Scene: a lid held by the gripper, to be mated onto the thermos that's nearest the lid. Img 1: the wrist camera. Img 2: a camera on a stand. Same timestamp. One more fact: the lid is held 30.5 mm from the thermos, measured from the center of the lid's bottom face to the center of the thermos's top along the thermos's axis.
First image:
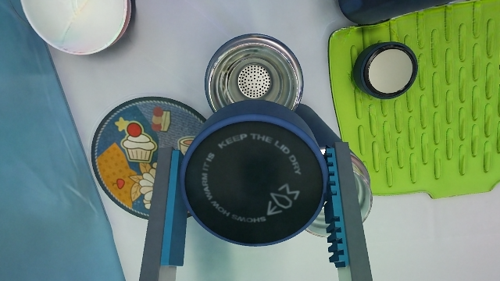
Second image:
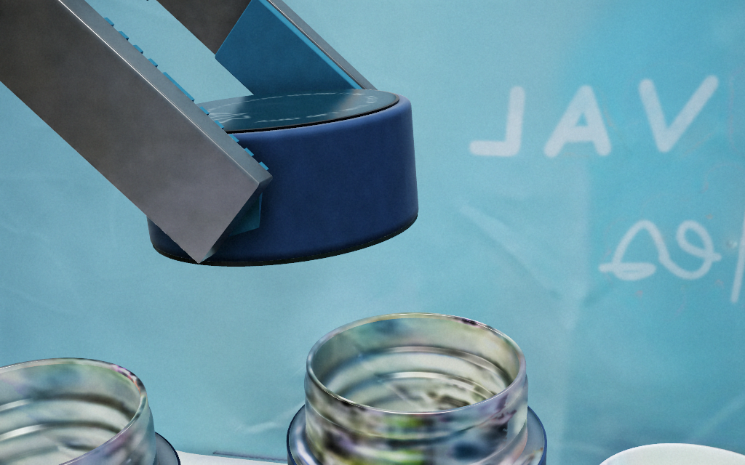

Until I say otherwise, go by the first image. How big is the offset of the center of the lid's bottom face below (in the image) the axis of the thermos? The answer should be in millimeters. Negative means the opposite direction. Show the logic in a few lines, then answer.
Leading end at (255, 160), thermos at (253, 89)
Gap along the axis ≈ 30.5 mm
Pushed straight on, it lands at (255, 143)
Its miss has a component of 53.5 px toward the bottom of the picture
Scale that way ≈ 1.67 px/mm
Offset = 53.5 / 1.67 = 32.0 mm
Answer: 32.0

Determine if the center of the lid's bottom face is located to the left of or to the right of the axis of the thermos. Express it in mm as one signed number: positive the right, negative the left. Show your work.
Leading end at (255, 160), thermos at (253, 89)
Gap along the axis ≈ 30.5 mm
Pushed straight on, it lands at (255, 143)
Its miss has a component of 2.5 px to the right
Scale that way ≈ 1.7 px/mm
Offset = 2.5 / 1.7 = 1.5 mm
Answer: 1.5

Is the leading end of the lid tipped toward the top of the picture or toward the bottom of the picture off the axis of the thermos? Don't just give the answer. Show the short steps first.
Leading end at (255, 160)
20 mm back along its center line: (253, 179)
If it were straight, that would be at (254, 175)
The difference has a component of 3.2 px toward the bottom of the picture
At about 2.09 px/mm, that's 3.2 / 2.09 = 1.5 mm
Its back end leans asin(1.5 / 20) = 4° that way, so its leading end points toward the top of the picture
Answer: up

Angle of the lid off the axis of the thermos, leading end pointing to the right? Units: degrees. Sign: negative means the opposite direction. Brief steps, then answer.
Leading end at (255, 160)
20 mm back along its center line: (253, 179)
If it were straight, that would be at (254, 175)
The difference has a component of 0.7 px to the left
At about 2.26 px/mm, that's 0.7 / 2.26 = 0.3 mm
Its back end leans asin(0.3 / 20) = 1° that way, so its leading end points to the right
Answer: 1
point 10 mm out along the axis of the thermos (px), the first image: (252, 91)
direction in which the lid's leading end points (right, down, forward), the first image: [0.04, -0.35, 0.94]
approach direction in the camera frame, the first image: [0.03, -0.28, 0.96]
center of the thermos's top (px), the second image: (415, 356)
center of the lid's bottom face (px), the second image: (286, 223)
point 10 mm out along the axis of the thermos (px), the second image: (415, 318)
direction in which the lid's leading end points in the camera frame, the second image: [0.08, 0.96, 0.28]
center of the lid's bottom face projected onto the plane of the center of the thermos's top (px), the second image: (292, 338)

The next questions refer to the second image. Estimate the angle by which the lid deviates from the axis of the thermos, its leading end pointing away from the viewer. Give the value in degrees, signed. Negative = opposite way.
-3

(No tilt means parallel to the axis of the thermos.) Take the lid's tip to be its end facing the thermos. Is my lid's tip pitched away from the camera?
No.

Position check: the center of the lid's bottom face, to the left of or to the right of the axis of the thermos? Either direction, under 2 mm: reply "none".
left

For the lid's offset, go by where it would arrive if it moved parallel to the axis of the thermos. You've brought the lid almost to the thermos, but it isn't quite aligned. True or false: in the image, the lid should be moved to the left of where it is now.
False
